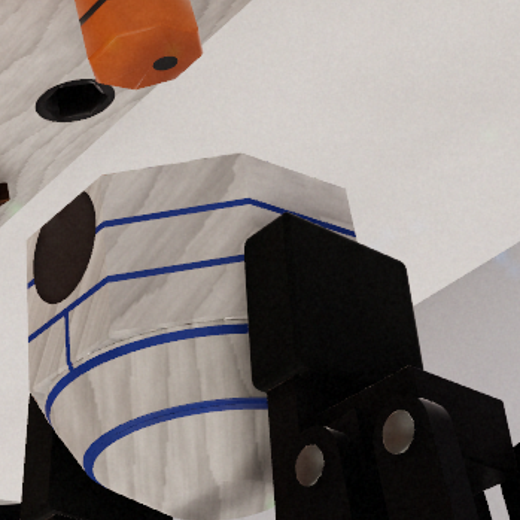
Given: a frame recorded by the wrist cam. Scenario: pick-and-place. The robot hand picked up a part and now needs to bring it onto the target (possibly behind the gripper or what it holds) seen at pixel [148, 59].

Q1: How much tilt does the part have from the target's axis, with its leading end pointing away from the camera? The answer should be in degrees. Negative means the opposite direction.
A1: +7

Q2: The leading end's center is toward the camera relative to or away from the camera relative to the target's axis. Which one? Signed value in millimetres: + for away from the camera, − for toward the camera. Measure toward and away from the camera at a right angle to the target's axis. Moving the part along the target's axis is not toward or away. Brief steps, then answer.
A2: Leading end at [193, 244], target at [148, 59]
Gap along the axis ≈ 25.9 mm
Pushed straight on, it lands at [148, 68]
Its miss has a component of 8.7 px away from the camera
Scale that way ≈ 3.88 px/mm
Offset = 8.7 / 3.88 = 2.2 mm
Answer: +2.2
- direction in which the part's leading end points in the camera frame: [-0.10, -0.77, 0.63]
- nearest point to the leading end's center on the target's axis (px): [193, 236]
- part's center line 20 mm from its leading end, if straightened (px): [234, 404]
